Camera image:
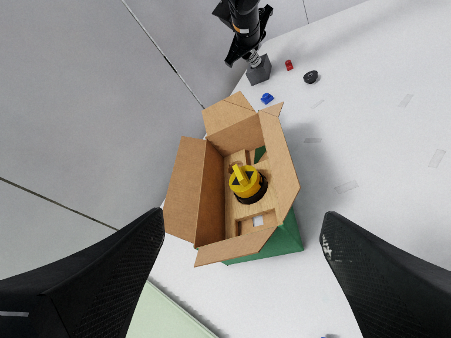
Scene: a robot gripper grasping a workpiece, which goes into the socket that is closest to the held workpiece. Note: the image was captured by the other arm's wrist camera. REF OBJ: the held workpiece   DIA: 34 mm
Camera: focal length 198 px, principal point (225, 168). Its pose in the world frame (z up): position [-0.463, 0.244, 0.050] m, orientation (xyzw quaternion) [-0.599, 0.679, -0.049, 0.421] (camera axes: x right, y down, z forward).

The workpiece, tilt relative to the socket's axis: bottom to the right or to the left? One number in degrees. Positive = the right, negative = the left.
9
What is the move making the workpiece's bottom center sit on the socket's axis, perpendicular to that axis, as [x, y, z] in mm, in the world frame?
[3.2, 3.9, 0.0]
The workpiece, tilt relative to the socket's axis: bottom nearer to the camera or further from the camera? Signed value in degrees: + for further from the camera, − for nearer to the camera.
8
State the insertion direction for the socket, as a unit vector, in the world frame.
[0.00, 0.00, -1.00]
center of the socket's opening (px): (256, 64)
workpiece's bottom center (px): (256, 63)
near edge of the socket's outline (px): (257, 67)
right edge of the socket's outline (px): (261, 61)
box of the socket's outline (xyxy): [250, 60, 261, 68]
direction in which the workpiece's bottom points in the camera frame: [0.64, 0.40, 0.66]
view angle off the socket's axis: 68°
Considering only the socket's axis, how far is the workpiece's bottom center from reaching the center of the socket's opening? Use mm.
Unclear at this size: about 0 to 33 mm. A closer look would settle it.
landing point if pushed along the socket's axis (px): (257, 64)
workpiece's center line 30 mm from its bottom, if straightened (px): (252, 53)
